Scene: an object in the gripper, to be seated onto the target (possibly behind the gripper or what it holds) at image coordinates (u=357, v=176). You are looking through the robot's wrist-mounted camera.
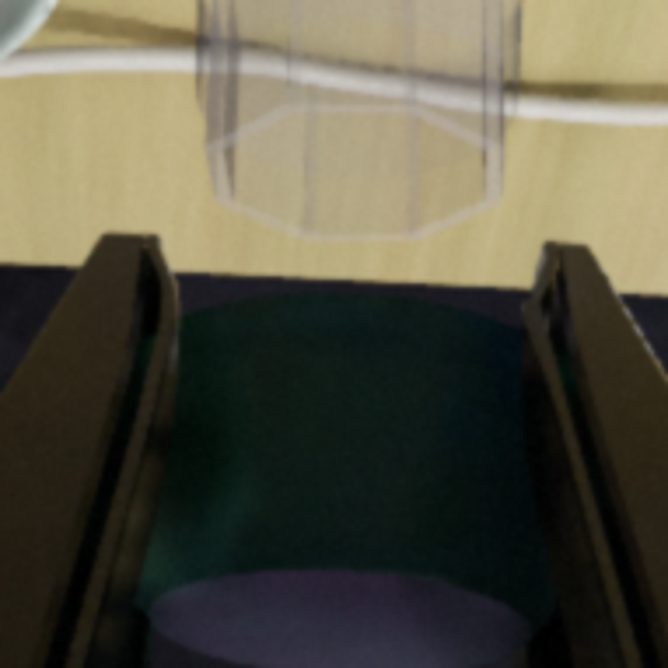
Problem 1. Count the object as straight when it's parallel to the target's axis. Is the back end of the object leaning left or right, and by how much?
Left, 2°
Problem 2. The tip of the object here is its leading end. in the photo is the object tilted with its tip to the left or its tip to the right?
right
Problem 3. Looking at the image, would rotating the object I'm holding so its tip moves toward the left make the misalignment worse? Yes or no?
No
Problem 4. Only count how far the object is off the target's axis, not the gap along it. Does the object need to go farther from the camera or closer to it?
Farther from the camera, by 3.0 mm.
